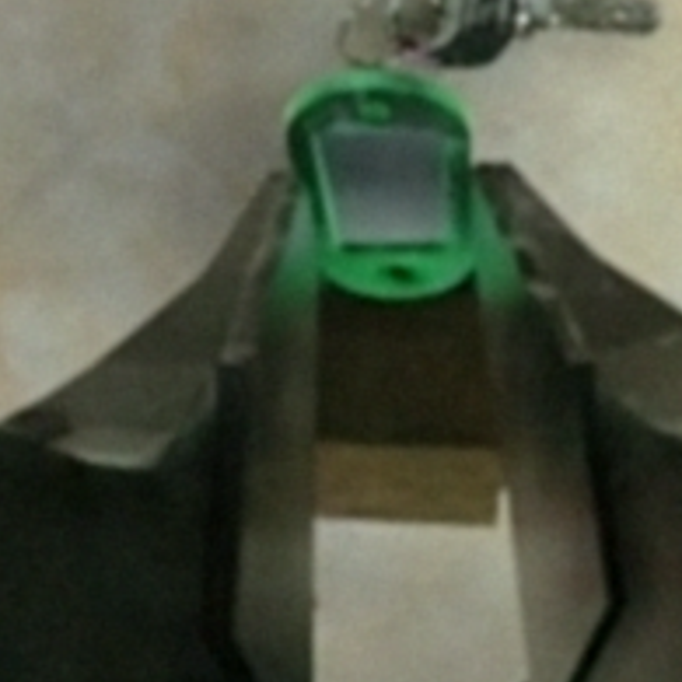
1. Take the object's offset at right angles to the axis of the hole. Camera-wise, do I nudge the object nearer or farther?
farther
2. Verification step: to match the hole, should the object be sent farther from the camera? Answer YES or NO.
YES
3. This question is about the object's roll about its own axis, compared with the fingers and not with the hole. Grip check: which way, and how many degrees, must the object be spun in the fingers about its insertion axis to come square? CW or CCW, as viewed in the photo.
CCW 5°
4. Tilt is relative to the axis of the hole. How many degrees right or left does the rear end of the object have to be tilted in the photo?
2° right.
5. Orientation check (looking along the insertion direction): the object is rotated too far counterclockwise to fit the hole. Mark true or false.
True
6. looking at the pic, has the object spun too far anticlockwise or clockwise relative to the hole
anticlockwise
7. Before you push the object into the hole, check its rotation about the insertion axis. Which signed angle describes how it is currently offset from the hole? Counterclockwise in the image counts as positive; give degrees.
+2°
